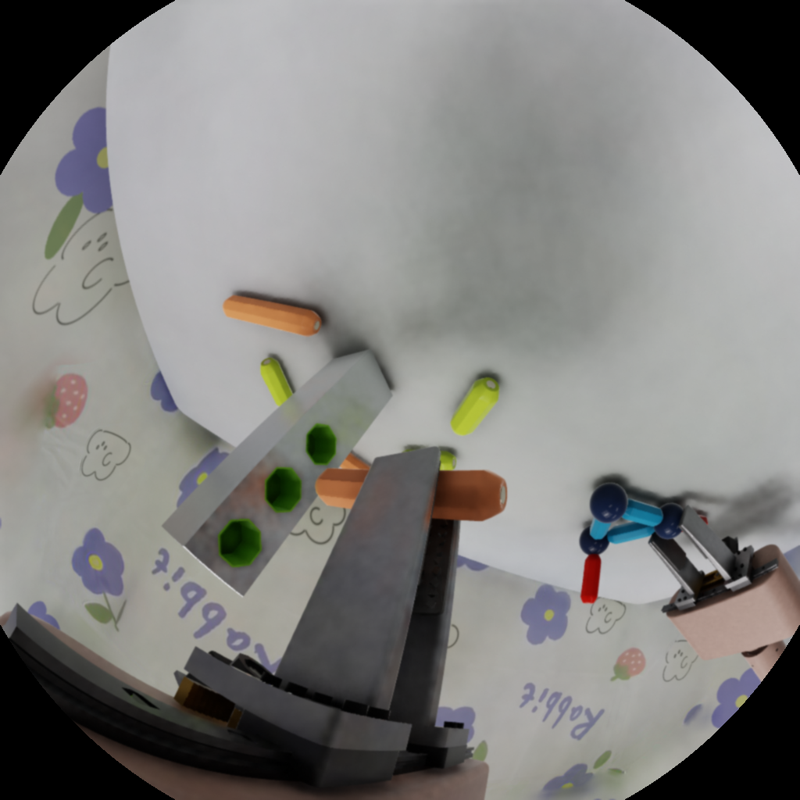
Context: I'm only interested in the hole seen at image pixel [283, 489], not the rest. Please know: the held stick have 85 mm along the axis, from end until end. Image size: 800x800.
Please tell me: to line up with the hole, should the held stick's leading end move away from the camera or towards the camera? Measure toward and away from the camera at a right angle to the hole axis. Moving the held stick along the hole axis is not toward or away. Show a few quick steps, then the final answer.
Leading end at (323, 485), hole at (283, 489)
Gap along the axis ≈ 13.9 mm
Pushed straight in, it lands at (305, 483)
Its miss has a component of 20.4 px away from the camera
Scale that way ≈ 1.6 px/mm
Offset = 20.4 / 1.6 = 12.7 mm
Answer: Towards
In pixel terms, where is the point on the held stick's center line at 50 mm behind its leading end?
(414, 492)
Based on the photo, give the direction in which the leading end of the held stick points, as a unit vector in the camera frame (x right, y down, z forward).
[-0.83, 0.11, 0.55]
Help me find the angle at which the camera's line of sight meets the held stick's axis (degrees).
43 degrees
